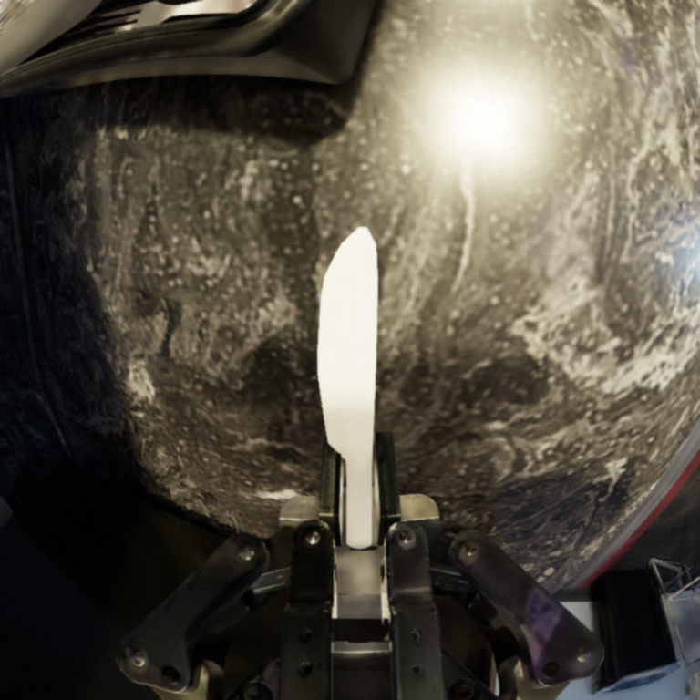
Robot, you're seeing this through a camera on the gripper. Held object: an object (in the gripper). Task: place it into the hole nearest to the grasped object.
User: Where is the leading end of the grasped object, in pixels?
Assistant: [359, 547]

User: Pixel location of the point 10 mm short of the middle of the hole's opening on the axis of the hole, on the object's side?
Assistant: [362, 538]

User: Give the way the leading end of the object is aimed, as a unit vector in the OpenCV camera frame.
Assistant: [0.04, 0.82, 0.57]

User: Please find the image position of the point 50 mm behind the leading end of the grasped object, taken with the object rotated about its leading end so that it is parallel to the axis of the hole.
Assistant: [349, 486]

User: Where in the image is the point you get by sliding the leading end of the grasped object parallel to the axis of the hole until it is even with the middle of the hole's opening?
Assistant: [359, 548]

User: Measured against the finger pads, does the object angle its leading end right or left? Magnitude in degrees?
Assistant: right, 1°

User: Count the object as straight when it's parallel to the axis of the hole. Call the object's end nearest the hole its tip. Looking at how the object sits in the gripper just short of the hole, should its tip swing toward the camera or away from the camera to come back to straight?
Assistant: Its tip should swing 9° toward the camera.

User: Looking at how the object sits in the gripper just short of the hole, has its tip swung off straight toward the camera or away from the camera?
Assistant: Its tip has swung 9° away from the camera.

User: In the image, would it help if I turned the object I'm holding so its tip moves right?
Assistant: Yes
